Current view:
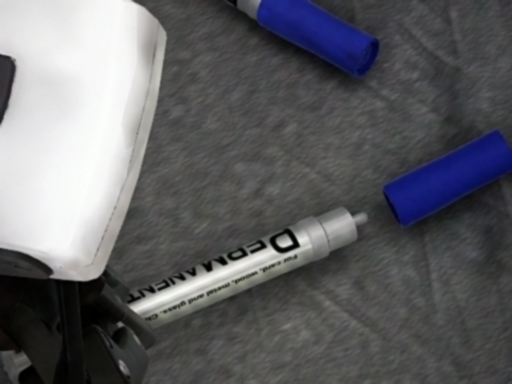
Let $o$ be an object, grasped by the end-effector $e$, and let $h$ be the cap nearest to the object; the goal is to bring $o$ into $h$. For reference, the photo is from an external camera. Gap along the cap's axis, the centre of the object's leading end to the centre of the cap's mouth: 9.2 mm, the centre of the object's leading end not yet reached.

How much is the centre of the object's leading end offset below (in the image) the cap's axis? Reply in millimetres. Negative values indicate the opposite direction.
-1.3
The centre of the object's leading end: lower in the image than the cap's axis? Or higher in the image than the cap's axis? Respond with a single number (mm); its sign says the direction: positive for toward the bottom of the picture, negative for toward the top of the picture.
-1.3
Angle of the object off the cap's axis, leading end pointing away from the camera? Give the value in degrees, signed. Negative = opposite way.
16
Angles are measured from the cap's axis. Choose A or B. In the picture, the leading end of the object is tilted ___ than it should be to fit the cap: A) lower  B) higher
A
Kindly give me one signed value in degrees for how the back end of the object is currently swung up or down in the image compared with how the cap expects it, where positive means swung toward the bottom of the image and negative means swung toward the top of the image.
-4°
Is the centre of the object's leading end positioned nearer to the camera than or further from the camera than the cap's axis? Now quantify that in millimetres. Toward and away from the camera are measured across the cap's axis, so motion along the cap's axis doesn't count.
Can't tell exactly from this view: probably between 10.0 mm nearer and 7.0 mm further. A closer look or another angle would help.
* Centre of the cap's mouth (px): (391, 207)
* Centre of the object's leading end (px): (367, 215)
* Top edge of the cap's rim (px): (382, 189)
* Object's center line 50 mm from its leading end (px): (240, 269)
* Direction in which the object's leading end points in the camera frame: [0.88, -0.36, 0.30]
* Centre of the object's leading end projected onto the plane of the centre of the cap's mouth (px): (390, 203)
